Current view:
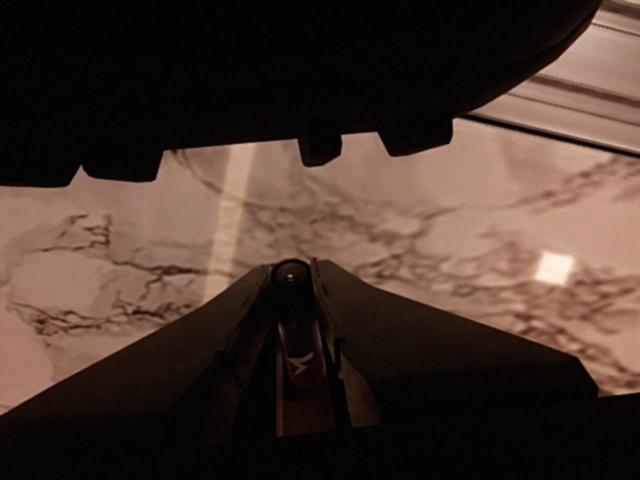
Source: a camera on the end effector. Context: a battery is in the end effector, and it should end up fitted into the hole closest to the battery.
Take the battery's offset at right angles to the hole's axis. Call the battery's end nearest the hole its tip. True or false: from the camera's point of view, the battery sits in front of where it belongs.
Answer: False

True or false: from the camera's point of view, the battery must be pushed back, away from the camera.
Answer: False

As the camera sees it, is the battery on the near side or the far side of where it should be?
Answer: the far side

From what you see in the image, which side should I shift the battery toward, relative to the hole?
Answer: The left
